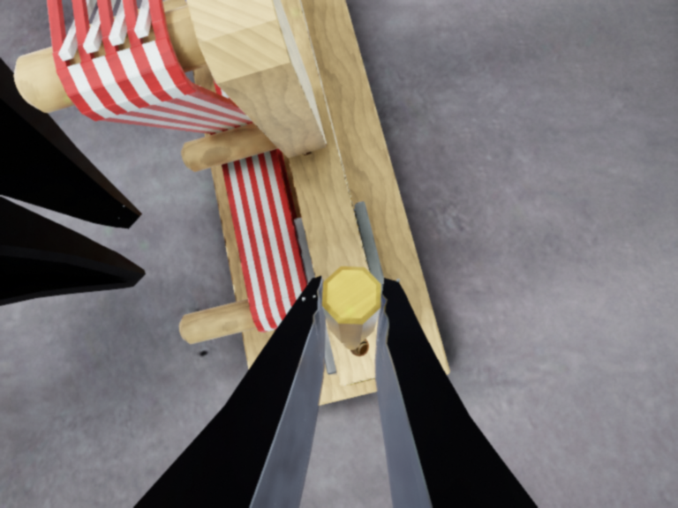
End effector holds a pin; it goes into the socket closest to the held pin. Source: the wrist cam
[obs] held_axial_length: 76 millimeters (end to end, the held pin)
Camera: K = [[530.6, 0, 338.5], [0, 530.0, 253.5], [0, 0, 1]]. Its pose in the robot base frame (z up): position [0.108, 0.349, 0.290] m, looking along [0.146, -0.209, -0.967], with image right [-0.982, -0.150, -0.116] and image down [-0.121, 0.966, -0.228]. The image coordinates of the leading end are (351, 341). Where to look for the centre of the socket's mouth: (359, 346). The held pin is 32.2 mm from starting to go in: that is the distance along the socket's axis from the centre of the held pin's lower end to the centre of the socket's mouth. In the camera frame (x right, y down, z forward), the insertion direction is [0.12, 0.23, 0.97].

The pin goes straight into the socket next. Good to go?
No. Swing the pin's rear end 5 degrees left and 3 degrees down in the image, pivoting on its leading end. Then slide it straight in.
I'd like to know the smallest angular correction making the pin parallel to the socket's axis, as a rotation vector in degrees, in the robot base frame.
[-4, 5, 0]
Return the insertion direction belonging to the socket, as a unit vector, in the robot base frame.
[0.00, 0.00, -1.00]
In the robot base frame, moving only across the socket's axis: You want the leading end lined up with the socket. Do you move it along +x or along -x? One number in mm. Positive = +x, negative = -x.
0
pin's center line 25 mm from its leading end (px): (351, 330)
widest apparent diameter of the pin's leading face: 18 px
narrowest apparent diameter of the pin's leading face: 18 px
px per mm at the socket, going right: 2.5
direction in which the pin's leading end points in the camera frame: [0.02, 0.28, 0.96]
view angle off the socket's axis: 6 degrees
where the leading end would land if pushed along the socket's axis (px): (359, 346)
